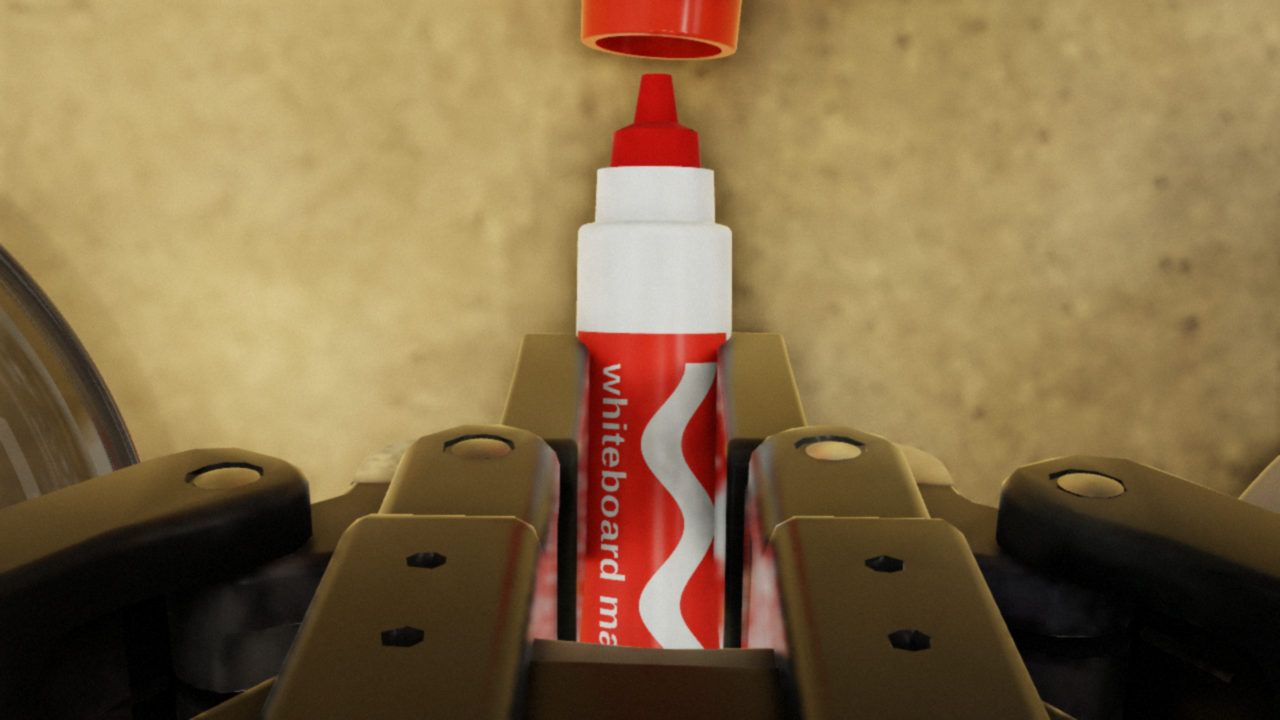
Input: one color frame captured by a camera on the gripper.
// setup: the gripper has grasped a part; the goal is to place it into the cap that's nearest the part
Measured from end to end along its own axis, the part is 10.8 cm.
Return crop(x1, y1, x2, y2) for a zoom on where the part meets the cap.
crop(430, 0, 870, 440)
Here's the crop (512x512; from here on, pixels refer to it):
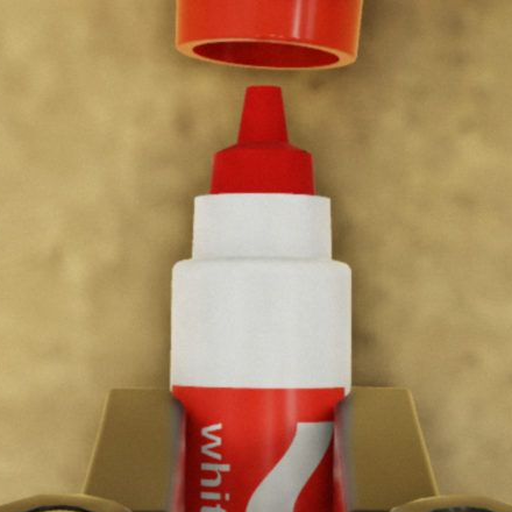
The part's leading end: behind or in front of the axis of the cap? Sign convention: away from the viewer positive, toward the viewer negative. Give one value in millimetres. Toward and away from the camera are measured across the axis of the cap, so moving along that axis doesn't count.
0.5
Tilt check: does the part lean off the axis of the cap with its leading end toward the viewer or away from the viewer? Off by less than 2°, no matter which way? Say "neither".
neither
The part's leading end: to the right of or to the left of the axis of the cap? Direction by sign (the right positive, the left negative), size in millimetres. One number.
0.0
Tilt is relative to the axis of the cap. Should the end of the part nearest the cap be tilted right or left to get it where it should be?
right
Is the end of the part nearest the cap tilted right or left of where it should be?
left
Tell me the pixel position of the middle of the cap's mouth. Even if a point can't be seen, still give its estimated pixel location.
(265, 54)
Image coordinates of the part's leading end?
(263, 88)
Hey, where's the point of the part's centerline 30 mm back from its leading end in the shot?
(260, 418)
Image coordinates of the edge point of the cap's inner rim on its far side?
(265, 66)
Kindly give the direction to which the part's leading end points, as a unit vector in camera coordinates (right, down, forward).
[0.01, -1.00, -0.05]
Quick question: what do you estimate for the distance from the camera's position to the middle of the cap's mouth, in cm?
15.3 cm
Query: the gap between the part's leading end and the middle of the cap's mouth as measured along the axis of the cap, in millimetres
2.9 mm
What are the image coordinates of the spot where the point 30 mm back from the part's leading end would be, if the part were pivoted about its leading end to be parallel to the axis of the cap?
(242, 417)
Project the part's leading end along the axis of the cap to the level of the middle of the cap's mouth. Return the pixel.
(265, 55)
